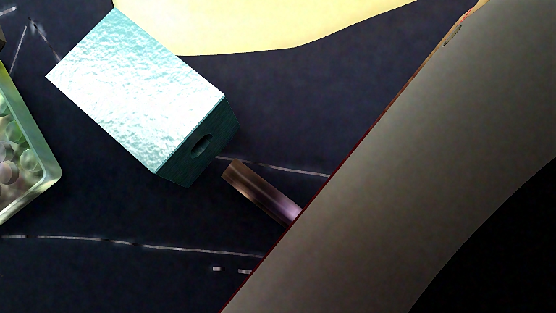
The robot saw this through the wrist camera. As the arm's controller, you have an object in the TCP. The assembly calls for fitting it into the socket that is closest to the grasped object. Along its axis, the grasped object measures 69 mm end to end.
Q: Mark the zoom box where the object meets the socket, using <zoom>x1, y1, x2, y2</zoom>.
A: <zoom>150, 100, 290, 240</zoom>
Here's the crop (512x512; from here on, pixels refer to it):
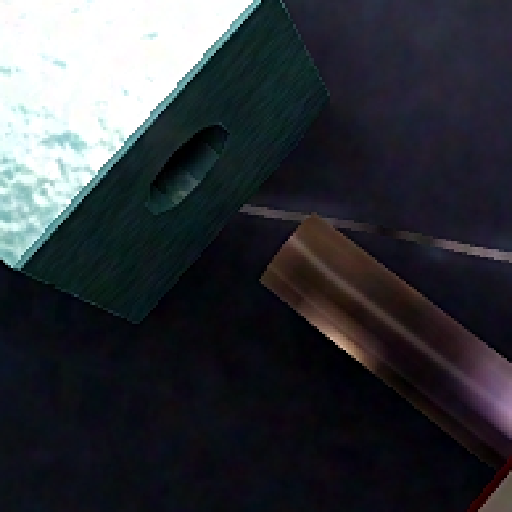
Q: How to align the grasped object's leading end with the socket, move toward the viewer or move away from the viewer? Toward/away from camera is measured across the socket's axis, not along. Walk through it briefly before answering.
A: Leading end at [287, 247], socket at [187, 169]
Gap along the axis ≈ 13.9 mm
Pushed straight in, it lands at [201, 174]
Its miss has a component of 13.6 px away from the viewer
Scale that way ≈ 2.98 px/mm
Offset = 13.6 / 2.98 = 4.6 mm
Answer: toward
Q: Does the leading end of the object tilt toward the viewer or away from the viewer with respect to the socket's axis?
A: toward
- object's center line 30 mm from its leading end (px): [488, 405]
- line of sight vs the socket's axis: 70°
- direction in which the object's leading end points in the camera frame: [-0.79, -0.62, 0.01]
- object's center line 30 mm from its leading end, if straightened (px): [482, 413]
